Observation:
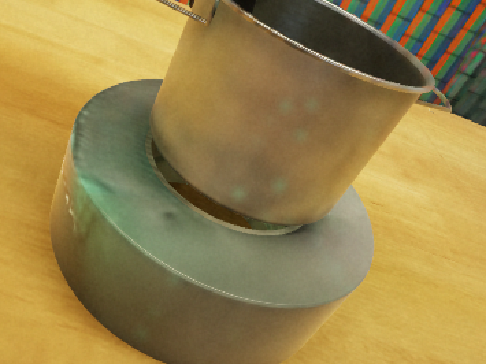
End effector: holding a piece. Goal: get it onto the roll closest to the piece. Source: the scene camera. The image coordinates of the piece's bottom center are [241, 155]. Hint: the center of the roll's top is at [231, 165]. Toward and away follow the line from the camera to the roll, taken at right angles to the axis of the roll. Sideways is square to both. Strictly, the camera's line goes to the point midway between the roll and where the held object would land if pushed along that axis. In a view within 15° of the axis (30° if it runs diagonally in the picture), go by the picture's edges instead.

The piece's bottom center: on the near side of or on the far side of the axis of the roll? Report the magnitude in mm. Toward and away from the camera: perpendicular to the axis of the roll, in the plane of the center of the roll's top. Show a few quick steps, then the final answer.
Bottom at [241, 155], roll at [231, 165]
Gap along the axis ≈ 3.3 mm
Pushed straight on, it lands at [238, 160]
Its miss has a component of 7.9 px to the far side
Scale that way ≈ 1.18 px/mm
Offset = 7.9 / 1.18 = 6.7 mm
=> far side, 6.7 mm
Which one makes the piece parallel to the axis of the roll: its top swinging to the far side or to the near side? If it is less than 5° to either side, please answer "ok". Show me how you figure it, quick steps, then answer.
If it were straight, the piece would be seen about 59° from end-on
It's seen about 61° from end-on
Its top leans 61 - 59 = 2° to the far side, so its bottom points to the near side
=> ok
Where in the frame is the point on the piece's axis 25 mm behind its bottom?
[266, 110]
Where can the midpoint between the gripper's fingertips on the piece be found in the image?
[218, 14]
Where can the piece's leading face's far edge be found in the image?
[260, 119]
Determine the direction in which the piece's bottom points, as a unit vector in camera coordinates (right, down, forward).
[-0.38, 0.78, 0.50]
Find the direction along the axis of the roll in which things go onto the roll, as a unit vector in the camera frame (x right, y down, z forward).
[-0.36, 0.77, 0.53]
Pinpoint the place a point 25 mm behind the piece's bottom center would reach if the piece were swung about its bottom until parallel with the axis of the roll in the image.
[265, 110]
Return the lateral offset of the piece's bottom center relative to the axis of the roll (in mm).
6.9 mm
